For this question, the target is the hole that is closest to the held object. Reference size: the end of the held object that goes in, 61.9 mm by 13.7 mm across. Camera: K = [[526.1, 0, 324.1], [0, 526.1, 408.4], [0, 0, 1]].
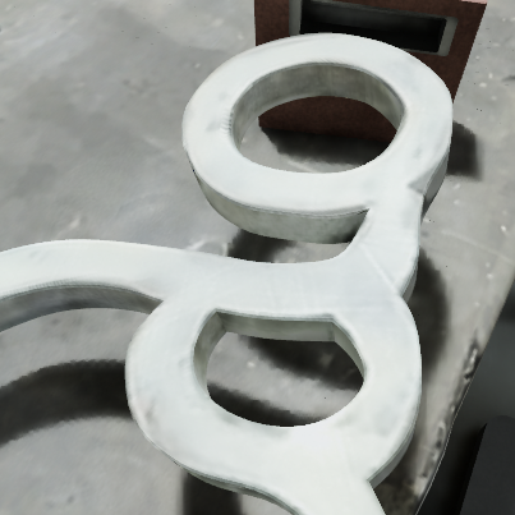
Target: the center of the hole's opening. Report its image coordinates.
[371, 26]

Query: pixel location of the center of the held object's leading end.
[318, 49]

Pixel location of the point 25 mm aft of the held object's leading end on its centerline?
[313, 94]

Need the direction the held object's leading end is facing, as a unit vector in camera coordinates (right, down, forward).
[0.07, -0.93, 0.36]

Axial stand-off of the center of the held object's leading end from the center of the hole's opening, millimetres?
28 mm

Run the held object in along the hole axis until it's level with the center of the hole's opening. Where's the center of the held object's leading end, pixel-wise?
[323, 4]

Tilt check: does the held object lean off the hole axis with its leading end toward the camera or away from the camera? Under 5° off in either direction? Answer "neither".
neither

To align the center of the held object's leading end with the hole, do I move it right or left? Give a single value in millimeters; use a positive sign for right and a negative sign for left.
21

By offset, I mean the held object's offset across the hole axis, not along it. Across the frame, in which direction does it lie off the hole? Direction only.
left

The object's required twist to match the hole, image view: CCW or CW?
CW

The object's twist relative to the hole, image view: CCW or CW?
CCW

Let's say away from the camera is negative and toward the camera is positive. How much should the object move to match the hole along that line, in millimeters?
-7 mm

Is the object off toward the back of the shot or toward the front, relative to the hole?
Toward the front
